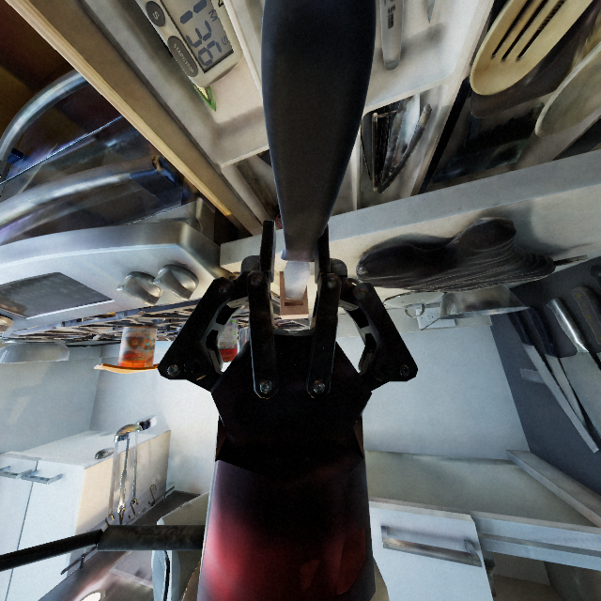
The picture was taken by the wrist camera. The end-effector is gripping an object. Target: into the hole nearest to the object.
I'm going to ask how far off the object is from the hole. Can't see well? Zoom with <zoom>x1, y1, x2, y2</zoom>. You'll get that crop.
<zoom>250, 250, 350, 350</zoom>
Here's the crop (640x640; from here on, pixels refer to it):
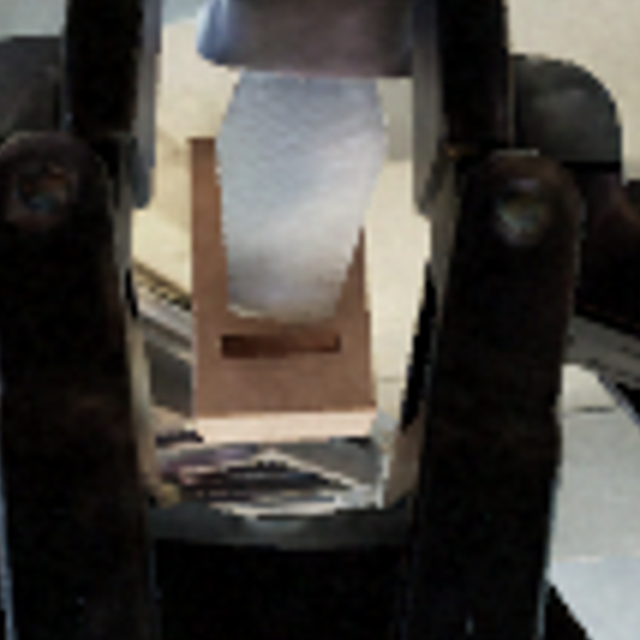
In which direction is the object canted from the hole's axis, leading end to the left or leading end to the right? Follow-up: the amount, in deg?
0.5° left
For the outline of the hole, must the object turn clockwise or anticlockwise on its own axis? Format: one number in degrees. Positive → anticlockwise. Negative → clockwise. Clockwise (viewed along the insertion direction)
+5.4
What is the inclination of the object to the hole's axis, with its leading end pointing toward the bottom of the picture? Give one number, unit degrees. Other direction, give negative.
-0.9
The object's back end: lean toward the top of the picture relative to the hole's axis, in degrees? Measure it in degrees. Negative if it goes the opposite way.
-0.9
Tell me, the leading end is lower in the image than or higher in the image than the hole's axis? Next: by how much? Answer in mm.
5.5 mm higher
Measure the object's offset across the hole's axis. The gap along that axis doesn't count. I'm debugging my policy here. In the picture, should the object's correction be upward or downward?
Downward
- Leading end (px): (282, 318)
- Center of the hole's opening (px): (280, 344)
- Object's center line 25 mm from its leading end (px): (283, 293)
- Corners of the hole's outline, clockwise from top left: (219, 335), (339, 330), (340, 353), (220, 358)
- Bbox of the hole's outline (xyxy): [219, 330, 340, 358]
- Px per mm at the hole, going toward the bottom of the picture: 3.6
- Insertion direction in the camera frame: [-0.04, 0.25, 0.97]
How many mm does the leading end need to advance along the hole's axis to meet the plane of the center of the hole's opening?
Hard to tell from nearly end-on: probably 0 to 24 mm. A look from the side would help.
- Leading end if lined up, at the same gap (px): (280, 338)
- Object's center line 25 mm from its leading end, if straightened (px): (283, 292)
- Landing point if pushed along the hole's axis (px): (282, 324)
